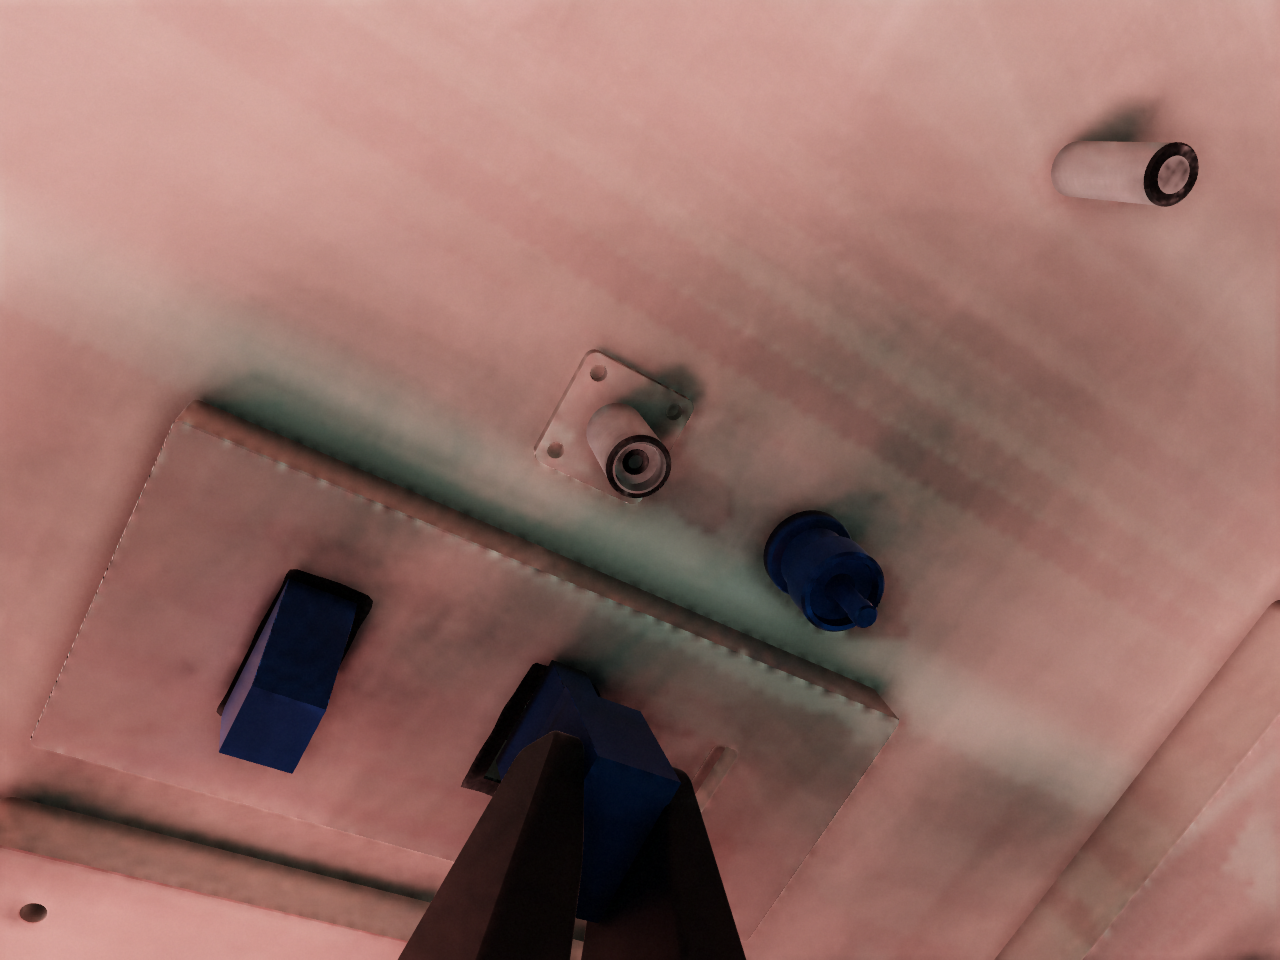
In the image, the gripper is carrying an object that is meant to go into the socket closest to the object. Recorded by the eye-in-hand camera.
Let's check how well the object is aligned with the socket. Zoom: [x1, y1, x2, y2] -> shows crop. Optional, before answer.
[410, 580, 760, 930]
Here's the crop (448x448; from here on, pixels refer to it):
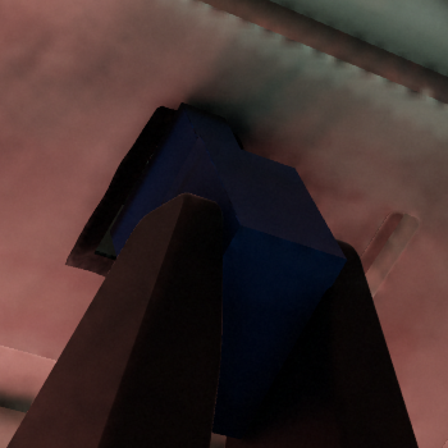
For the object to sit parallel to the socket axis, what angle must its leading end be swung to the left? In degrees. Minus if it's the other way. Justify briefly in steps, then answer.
Leading end at [179, 178]
20 mm back along its center line: [222, 288]
If it were straight, that would be at [206, 298]
The difference has a component of 18.0 px to the right
At about 10.28 px/mm, that's 18.0 / 10.28 = 1.8 mm
Its tail end leans asin(1.8 / 20) = 5° that way, so its leading end points to the left
Answer: -5
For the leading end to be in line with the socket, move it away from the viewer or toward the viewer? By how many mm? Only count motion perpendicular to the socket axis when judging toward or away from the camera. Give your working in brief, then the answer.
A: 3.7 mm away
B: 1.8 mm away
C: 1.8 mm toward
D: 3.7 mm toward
Leading end at [179, 178], socket at [167, 203]
Gap along the axis ≈ 1.0 mm
Pushed straight in, it lands at [177, 173]
Its miss has a component of 26.5 px toward the viewer
Scale that way ≈ 7.19 px/mm
Offset = 26.5 / 7.19 = 3.7 mm
Answer: A
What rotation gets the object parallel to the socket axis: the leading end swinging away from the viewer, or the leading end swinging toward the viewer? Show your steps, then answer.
Leading end at [179, 178]
20 mm back along its center line: [222, 288]
If it were straight, that would be at [206, 298]
The difference has a component of 4.6 px toward the viewer
At about 8.04 px/mm, that's 4.6 / 8.04 = 0.6 mm
Its tail end leans asin(0.6 / 20) = 2° that way, so its leading end points away from the viewer
Answer: Toward
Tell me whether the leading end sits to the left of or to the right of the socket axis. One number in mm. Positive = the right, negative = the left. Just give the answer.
1.9
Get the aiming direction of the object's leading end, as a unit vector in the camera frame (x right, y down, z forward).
[-0.30, -0.30, 0.90]
